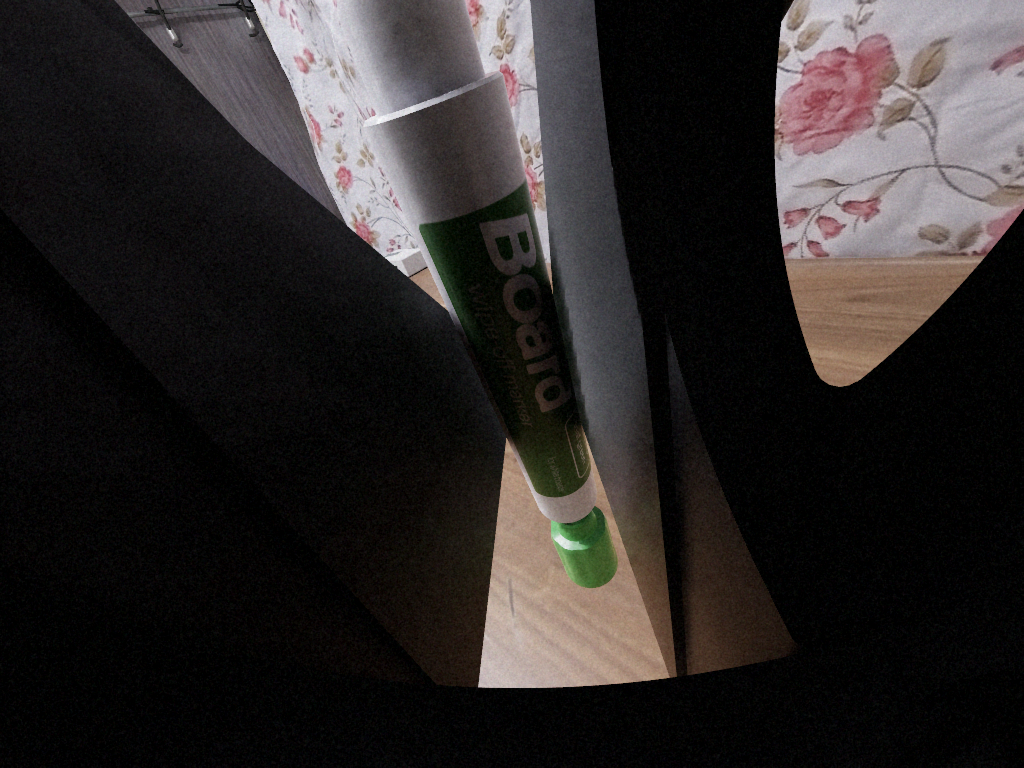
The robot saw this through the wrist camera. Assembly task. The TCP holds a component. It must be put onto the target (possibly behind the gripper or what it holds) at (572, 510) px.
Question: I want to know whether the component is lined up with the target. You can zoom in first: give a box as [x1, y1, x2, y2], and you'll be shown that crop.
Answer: [470, 370, 670, 570]
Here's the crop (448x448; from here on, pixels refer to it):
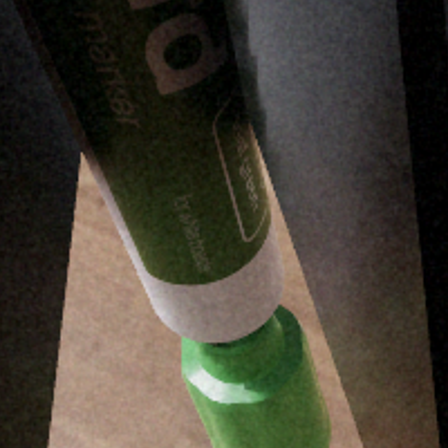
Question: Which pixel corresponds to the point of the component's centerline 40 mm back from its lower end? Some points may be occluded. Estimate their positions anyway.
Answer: (142, 62)
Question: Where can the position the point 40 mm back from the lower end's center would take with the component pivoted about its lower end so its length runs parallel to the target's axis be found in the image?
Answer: (126, 30)
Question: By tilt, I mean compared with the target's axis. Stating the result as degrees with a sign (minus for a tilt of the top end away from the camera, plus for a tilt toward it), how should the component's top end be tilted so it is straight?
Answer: -7.8°
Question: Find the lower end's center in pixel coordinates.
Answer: (216, 279)
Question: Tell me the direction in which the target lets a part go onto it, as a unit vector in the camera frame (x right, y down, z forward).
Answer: [0.30, 0.78, 0.54]
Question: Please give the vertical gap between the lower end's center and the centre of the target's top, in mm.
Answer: 4.6 mm
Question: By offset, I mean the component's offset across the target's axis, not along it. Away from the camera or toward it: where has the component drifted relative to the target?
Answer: Away from it
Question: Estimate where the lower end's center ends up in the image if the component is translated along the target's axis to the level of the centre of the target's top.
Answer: (224, 302)
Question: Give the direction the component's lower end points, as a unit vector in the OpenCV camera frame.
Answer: [0.27, 0.71, 0.65]
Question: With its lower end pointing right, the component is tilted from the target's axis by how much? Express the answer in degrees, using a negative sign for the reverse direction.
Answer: -0.5
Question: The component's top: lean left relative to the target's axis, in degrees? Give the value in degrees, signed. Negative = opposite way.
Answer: -0.5
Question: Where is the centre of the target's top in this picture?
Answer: (229, 314)
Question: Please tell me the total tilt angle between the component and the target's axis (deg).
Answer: 7.8°
